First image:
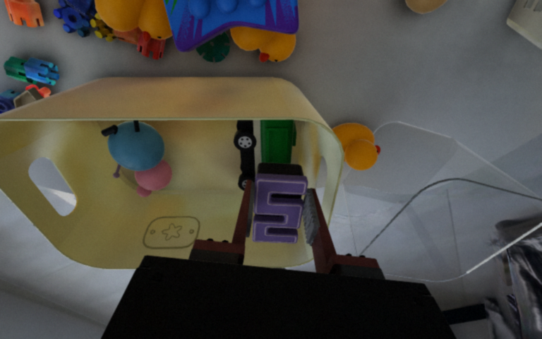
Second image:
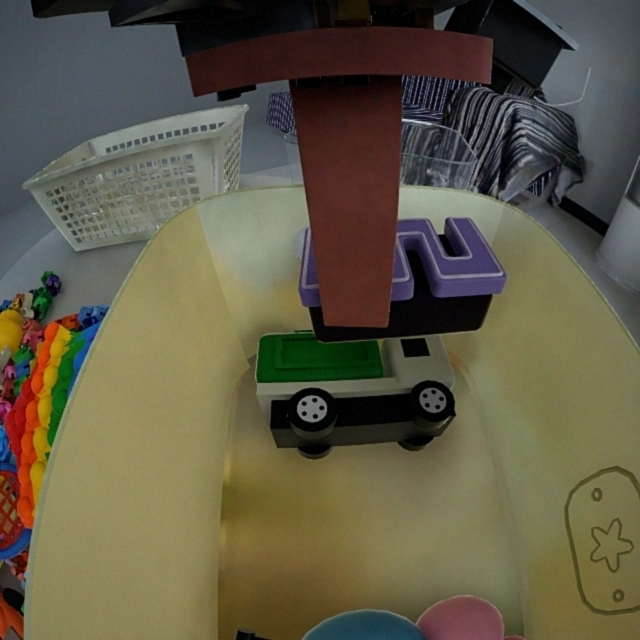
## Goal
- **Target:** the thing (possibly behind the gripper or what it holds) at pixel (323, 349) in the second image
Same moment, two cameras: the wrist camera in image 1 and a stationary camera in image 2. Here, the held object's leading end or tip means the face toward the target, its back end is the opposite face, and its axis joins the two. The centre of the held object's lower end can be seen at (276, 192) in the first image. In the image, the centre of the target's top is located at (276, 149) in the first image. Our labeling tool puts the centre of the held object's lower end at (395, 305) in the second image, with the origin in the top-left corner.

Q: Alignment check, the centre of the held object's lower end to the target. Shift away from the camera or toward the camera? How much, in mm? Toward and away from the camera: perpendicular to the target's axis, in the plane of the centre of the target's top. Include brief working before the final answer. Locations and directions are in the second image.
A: The second image: leading end at (395, 305), target at (323, 349)
The first image: leading end at (276, 192), target at (276, 149)
Let g be the gap along the axis, d the offset away from the second image's camera, and s the offset to the right in the second image
s ≈ 28.5 mm
In the second image it looks 17.4 mm out along the axis: 0.62 g + 0.78 d - 0.13 s = 17.4
In the first image it looks -1.9 mm across the axis (right is positive): 0.96 d - 0.28 s = -1.9
Solving: g = 26.1 mm, d = 6.3 mm
Final answer: Toward, 6.3 mm
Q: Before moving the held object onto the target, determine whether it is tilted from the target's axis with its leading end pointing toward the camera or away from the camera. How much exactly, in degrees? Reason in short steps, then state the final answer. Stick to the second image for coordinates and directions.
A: Leading end at (395, 305)
20 mm back along its center line: (397, 266)
If it were straight, that would be at (403, 266)
The difference has a component of 0.8 px toward the camera
At about 1.63 px/mm, that's 0.8 / 1.63 = 0.5 mm
Its back end leans asin(0.5 / 20) = 1° that way, so its leading end points away from the camera
Final answer: Away, 1°
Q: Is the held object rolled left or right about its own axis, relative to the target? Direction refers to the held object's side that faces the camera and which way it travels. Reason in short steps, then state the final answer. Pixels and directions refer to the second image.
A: Across its leading end, its midline runs from (318, 311) to (468, 300)
Matched to the target, that would run from (318, 315) to (466, 297)
So it's rolled about 4° left
Final answer: Left
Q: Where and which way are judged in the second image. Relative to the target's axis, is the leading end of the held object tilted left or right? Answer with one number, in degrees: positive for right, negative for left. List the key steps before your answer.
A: Leading end at (395, 305)
20 mm back along its center line: (397, 266)
If it were straight, that would be at (403, 266)
The difference has a component of 6.9 px left
At about 2.71 px/mm, that's 6.9 / 2.71 = 2.5 mm
Its back end leans asin(2.5 / 20) = 7° that way, so its leading end points right
Final answer: 7
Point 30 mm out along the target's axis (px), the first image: (277, 169)
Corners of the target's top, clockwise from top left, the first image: (265, 127), (288, 127), (286, 168), (265, 168)
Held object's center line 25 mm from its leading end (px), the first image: (277, 210)
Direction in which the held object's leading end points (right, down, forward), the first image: [-0.02, -0.52, 0.85]
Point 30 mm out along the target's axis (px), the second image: (323, 301)
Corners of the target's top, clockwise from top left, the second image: (275, 334), (369, 330), (375, 364), (273, 368)
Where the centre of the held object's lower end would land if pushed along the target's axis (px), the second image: (386, 346)
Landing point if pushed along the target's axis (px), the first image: (275, 173)
